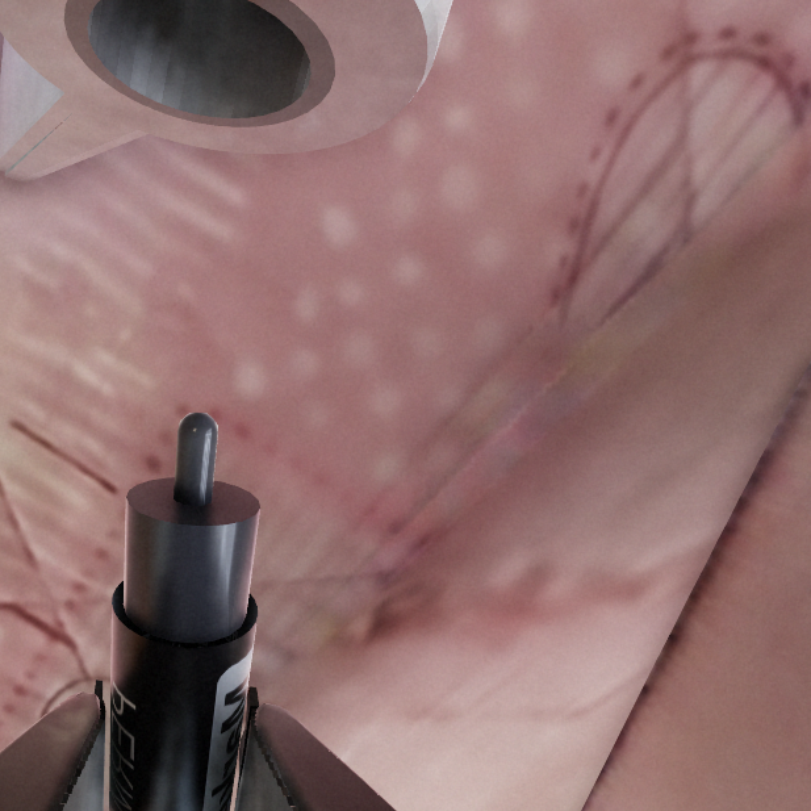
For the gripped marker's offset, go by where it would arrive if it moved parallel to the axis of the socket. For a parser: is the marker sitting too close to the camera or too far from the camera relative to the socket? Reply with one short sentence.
It is too close to the camera.
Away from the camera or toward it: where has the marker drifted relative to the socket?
Toward it
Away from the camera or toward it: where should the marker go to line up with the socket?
Away from it
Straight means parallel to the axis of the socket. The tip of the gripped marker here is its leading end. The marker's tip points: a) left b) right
a
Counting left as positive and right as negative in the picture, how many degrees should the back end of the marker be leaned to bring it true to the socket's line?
9.3°
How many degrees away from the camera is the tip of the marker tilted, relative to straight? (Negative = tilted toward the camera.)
-4.0°
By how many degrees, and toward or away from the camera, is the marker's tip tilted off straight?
4.0 degrees, toward the camera.
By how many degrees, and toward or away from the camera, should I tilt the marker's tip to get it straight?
4.0 degrees, away from the camera.
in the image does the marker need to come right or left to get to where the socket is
left
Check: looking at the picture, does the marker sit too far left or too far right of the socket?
Too far right
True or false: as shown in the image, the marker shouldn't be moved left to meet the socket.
False
